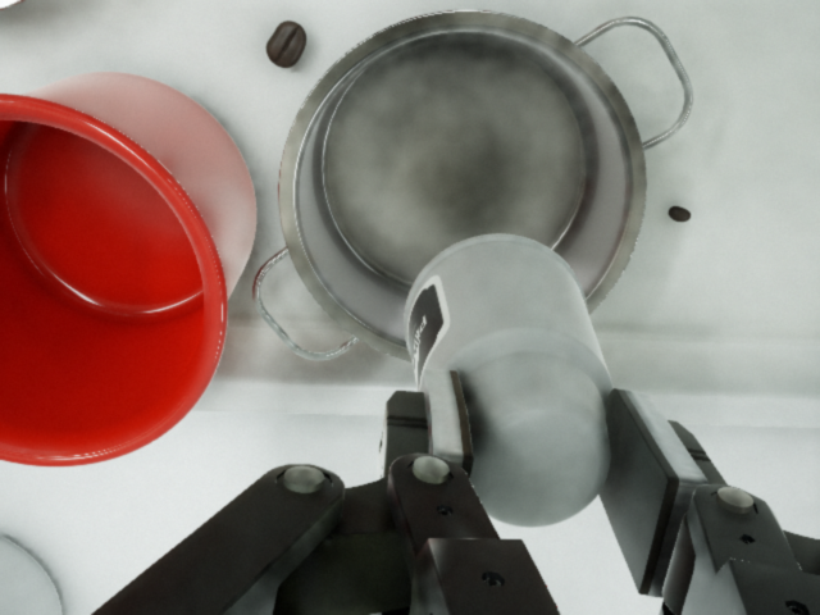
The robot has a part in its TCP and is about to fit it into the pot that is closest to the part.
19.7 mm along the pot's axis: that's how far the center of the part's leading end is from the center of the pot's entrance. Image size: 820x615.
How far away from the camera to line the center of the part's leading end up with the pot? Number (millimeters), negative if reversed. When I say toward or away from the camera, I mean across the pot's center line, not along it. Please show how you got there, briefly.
Leading end at (494, 319), pot at (461, 204)
Gap along the axis ≈ 19.7 mm
Pushed straight in, it lands at (487, 291)
Its miss has a component of 91.1 px farther from the camera
Scale that way ≈ 3.45 px/mm
Offset = 91.1 / 3.45 = 26.4 mm
So: -26.4

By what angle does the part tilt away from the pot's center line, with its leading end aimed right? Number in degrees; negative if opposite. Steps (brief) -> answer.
Leading end at (494, 319)
50 mm back along its center line: (521, 416)
If it were straight, that would be at (519, 417)
The difference has a component of 2.1 px right
At about 4.92 px/mm, that's 2.1 / 4.92 = 0.4 mm
Its rear end leans asin(0.4 / 50) = 0° that way
So: 0
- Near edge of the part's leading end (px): (473, 235)
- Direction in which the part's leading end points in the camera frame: [-0.02, -0.38, 0.92]
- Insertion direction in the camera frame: [-0.01, -0.39, 0.92]
